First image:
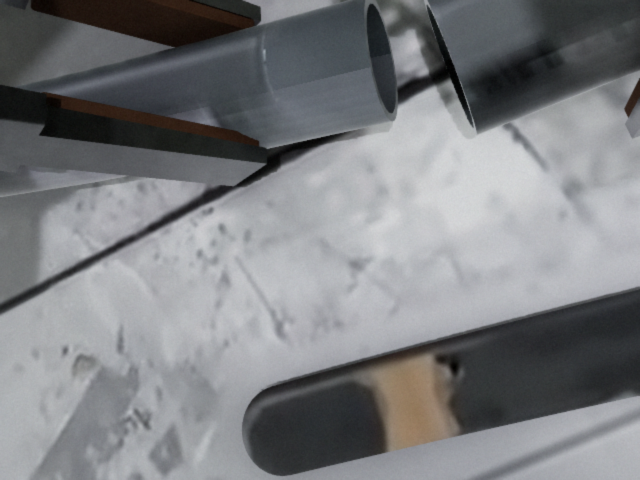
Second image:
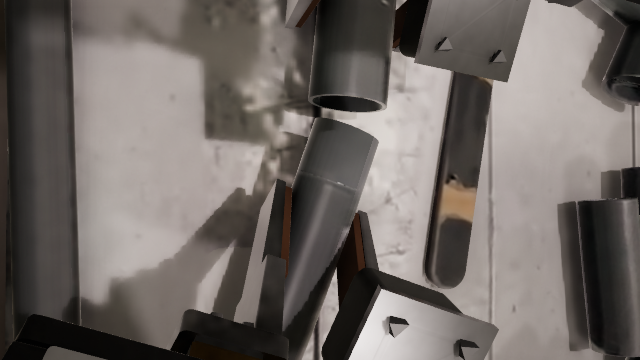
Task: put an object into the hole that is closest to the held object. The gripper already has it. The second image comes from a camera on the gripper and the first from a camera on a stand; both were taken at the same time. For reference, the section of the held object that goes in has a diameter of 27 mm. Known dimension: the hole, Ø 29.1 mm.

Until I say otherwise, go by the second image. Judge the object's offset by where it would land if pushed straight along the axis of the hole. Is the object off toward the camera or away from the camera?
toward the camera
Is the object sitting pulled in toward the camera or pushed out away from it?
Pulled in toward the camera, 11 mm.
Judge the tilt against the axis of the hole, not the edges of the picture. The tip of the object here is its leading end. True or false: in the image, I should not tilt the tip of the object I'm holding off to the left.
False
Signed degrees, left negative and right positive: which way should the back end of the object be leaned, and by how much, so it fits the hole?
+14°
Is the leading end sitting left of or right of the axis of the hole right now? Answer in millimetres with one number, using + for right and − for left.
+1
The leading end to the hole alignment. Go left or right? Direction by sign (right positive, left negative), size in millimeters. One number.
-1
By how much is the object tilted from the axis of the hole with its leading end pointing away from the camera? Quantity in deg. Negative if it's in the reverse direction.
+3
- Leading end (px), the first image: (382, 59)
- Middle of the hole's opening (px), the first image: (452, 66)
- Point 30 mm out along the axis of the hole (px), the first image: (329, 119)
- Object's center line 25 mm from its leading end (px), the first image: (275, 82)
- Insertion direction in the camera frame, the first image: [0.91, -0.36, -0.21]
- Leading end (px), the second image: (346, 131)
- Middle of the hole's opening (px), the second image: (347, 103)
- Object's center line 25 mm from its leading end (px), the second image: (324, 190)
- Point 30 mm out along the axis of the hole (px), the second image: (339, 174)
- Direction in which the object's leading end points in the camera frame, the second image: [0.35, -0.93, 0.09]
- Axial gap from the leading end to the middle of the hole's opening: 13 mm
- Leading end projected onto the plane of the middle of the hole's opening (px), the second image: (350, 97)
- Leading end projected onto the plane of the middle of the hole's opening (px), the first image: (441, 32)
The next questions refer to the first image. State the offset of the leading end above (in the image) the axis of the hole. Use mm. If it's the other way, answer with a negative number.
+7
